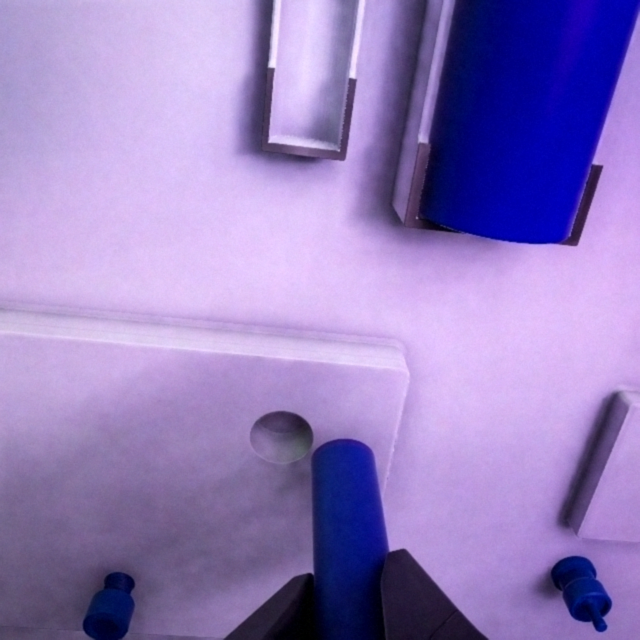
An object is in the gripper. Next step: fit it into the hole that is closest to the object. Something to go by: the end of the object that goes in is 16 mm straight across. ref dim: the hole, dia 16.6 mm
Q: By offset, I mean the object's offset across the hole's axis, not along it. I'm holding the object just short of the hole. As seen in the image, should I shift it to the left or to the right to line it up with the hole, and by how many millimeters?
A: To the left, 15.6 mm

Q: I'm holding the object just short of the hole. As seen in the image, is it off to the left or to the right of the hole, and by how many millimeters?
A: To the right, 15.6 mm

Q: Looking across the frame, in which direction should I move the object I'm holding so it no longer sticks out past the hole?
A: To the left.

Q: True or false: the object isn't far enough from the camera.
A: True

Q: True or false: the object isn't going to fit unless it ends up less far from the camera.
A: False

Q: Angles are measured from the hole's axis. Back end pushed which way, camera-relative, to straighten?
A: Toward the camera.

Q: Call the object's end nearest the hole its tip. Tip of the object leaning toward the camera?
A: Yes

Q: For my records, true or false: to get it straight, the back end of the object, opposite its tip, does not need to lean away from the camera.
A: True
